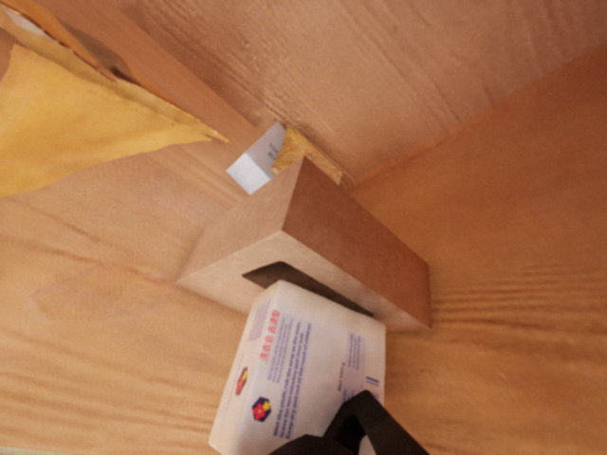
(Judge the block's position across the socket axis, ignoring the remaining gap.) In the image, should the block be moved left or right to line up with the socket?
Left
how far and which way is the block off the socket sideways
6.8 mm right
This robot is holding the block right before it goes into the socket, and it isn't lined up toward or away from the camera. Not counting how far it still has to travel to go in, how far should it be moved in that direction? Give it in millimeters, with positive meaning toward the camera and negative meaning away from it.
+8.0 mm
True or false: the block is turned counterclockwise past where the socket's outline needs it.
True
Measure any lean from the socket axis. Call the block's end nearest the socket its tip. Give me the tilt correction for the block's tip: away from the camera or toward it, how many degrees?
Toward the camera, 2°
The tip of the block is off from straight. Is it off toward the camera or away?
away
